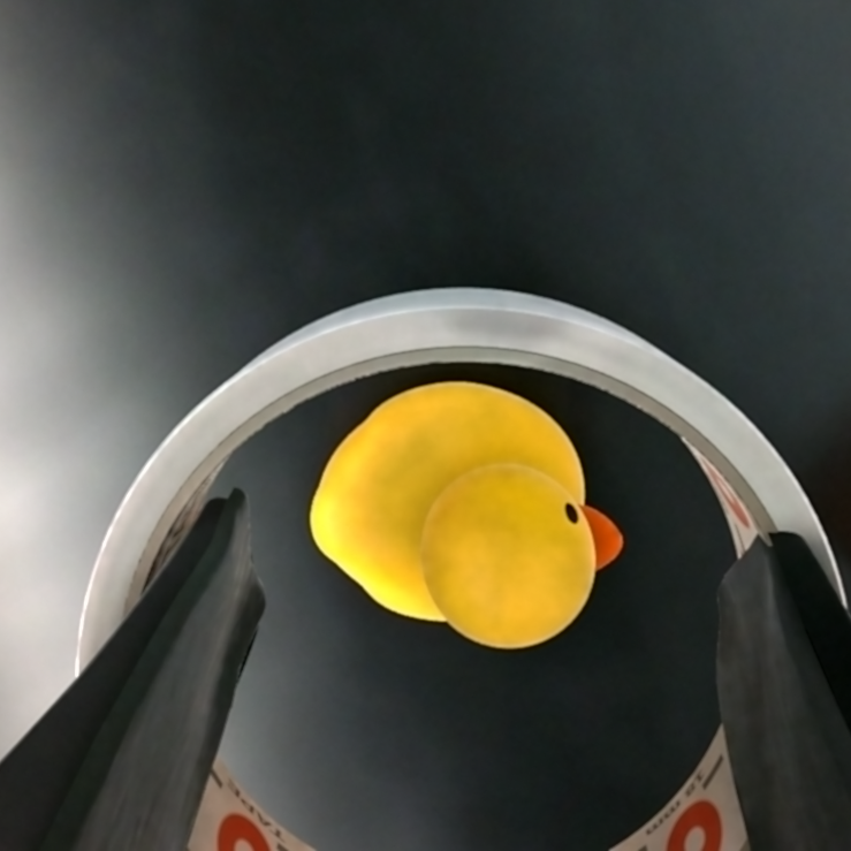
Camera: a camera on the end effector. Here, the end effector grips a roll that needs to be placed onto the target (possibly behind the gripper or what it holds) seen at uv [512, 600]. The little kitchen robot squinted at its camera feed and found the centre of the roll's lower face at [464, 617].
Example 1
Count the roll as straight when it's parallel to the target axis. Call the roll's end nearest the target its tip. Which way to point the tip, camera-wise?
Toward the camera.

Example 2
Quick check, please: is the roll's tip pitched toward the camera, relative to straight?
No

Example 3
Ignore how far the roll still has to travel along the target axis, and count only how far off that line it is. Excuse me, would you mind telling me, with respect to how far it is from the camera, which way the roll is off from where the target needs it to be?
Too near the camera

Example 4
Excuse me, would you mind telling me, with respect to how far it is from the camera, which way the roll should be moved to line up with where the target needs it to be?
Farther from the camera

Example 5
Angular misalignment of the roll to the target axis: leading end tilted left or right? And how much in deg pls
1° left

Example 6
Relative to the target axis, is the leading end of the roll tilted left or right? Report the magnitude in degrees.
1° left

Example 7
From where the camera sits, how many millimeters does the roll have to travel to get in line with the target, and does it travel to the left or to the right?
7 mm, to the right

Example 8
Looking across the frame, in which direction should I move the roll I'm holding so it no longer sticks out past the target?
To the right.

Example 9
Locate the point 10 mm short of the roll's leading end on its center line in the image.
[466, 657]

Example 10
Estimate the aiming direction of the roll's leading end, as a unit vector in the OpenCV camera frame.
[-0.02, -0.07, 1.00]

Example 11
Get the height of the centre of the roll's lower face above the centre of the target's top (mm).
11

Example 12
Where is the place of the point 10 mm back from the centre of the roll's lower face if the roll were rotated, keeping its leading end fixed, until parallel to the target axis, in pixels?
[466, 666]

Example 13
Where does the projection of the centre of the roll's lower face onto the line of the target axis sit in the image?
[518, 645]

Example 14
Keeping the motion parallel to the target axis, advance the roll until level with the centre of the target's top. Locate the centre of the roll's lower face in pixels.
[463, 574]
